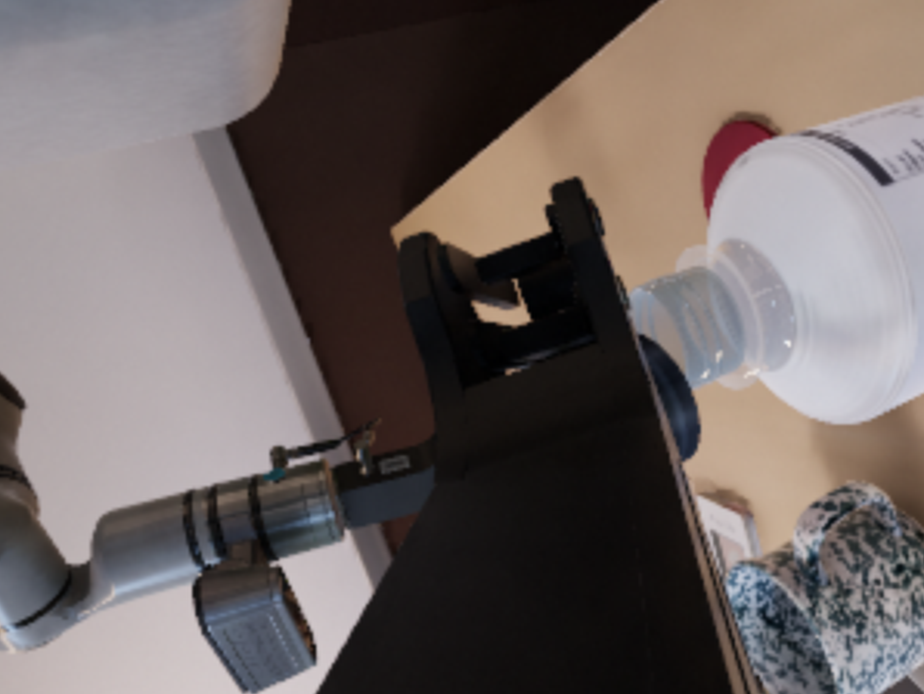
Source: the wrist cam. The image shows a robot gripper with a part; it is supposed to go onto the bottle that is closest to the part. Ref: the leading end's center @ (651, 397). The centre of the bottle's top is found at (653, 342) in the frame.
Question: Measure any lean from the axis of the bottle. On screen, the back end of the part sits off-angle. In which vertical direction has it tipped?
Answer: Down
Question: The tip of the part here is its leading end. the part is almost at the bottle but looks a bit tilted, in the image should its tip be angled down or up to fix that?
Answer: its tip should be angled down.
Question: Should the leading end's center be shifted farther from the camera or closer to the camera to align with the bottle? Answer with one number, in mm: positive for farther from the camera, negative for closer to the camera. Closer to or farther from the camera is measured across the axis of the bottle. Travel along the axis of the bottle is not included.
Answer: -2
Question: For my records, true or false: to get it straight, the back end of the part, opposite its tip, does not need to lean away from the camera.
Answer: False
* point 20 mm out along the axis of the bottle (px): (570, 373)
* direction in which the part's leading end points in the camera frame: [0.77, -0.40, 0.49]
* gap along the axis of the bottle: 4 mm
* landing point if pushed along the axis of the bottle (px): (668, 390)
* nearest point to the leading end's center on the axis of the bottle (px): (636, 348)
